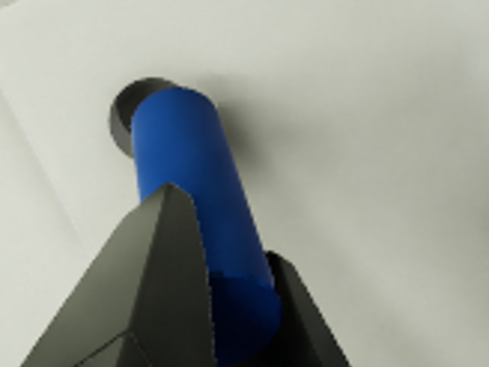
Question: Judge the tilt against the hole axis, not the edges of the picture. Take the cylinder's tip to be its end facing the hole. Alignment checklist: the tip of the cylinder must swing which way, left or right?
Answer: right
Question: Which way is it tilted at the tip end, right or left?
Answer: left
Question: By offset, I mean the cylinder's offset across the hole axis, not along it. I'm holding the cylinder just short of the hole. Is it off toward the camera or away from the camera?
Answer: It's off toward the camera.
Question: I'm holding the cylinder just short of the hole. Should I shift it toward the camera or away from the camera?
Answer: I should shift it away from the camera.
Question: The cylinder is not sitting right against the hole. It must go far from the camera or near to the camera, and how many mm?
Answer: Far from the camera, by 1 mm.
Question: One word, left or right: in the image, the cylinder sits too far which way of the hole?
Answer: right
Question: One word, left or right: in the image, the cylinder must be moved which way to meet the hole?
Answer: left
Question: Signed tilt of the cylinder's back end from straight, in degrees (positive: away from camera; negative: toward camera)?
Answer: +13°
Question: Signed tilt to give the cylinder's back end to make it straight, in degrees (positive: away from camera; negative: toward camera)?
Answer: -13°
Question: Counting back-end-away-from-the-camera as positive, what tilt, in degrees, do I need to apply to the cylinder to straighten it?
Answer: -13 degrees
